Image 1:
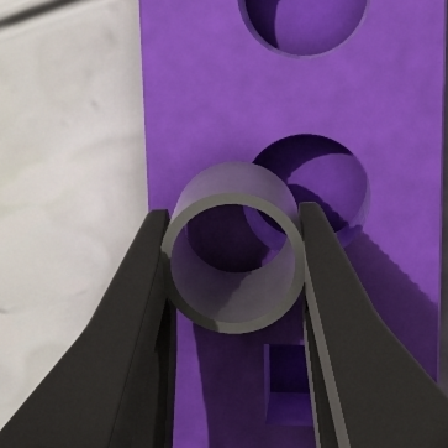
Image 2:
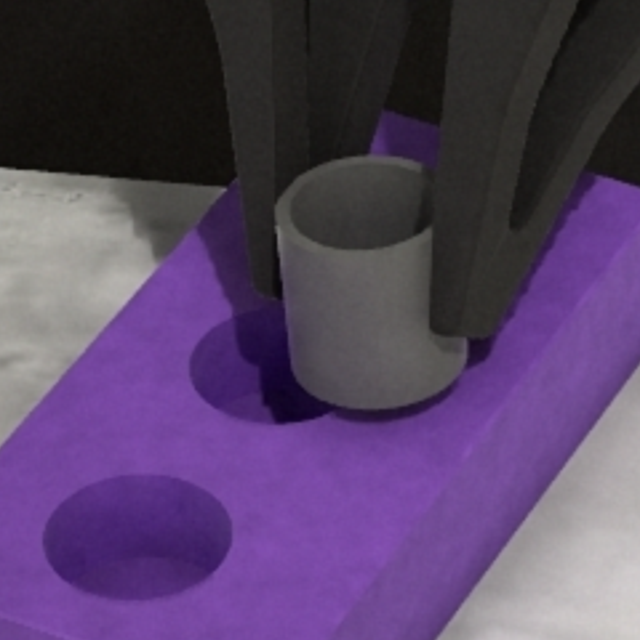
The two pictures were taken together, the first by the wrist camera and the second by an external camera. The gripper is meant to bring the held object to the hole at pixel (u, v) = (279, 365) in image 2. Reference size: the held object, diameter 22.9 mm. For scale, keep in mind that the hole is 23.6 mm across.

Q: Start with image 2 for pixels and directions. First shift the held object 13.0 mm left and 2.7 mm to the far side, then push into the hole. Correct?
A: Not yet. Swing the held object's back end 3.1° right and 3.7° to the near side, pivoting on its leading end. Then make that move, and slide it straight in.
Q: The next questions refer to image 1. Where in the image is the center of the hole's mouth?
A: (305, 197)
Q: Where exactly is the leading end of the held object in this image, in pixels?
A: (236, 222)
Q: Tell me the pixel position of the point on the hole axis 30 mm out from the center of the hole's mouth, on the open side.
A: (301, 240)
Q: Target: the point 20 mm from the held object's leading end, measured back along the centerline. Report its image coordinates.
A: (233, 256)
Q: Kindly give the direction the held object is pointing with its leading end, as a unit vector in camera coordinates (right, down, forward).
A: [0.06, -0.21, 0.98]
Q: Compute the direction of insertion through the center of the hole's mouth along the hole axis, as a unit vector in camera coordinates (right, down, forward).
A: [0.14, -0.18, 0.97]
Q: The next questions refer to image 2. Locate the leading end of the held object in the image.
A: (379, 356)
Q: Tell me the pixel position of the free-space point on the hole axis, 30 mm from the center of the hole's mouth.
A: (272, 185)
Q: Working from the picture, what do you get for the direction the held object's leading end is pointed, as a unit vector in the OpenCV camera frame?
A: [0.02, 0.81, 0.58]
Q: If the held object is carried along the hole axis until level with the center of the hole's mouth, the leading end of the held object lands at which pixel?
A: (379, 374)
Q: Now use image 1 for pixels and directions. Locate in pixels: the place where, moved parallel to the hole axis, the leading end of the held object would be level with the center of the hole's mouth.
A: (238, 218)
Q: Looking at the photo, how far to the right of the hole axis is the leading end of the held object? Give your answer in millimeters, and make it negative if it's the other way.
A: -12.5
